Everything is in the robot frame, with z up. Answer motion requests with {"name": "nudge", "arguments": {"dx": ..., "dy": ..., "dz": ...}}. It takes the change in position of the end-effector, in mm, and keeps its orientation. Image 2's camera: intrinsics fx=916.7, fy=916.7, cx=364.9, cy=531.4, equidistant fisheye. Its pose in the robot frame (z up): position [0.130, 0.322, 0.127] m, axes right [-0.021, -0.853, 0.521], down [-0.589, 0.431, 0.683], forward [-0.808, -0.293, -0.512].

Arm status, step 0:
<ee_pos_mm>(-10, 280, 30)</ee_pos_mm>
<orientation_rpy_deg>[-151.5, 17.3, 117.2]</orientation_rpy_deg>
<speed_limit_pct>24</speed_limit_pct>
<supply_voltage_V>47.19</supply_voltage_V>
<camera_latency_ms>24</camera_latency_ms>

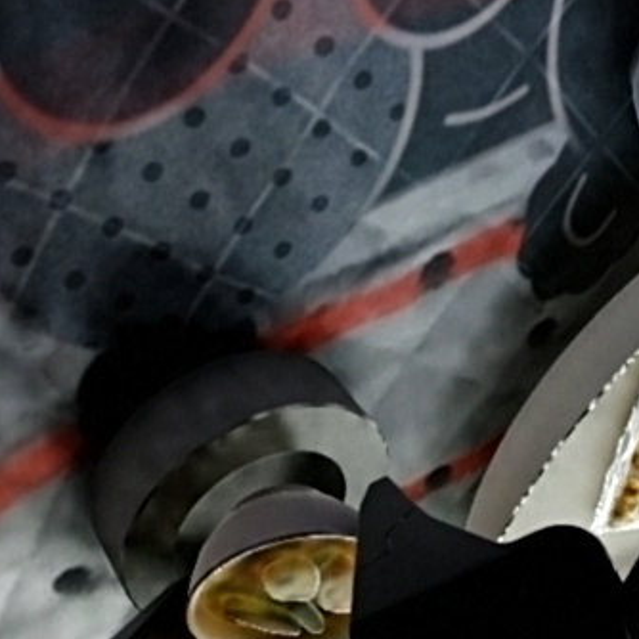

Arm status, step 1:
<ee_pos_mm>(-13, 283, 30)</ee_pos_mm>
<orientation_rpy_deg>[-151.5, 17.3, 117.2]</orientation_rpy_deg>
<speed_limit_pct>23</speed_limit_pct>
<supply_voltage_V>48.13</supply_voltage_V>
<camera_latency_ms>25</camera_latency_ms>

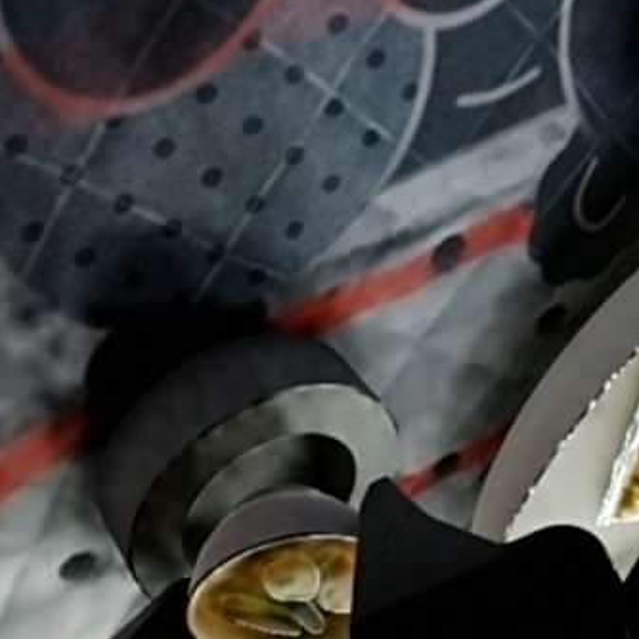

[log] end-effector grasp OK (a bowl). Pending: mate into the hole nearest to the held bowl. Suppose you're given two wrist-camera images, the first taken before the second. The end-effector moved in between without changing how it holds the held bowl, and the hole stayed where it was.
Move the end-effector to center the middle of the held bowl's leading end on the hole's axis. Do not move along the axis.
{"name": "nudge", "arguments": {"dx": -2, "dy": 0, "dz": 0}}

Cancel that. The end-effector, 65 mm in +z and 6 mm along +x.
{"name": "nudge", "arguments": {"dx": 6, "dy": 0, "dz": 65}}
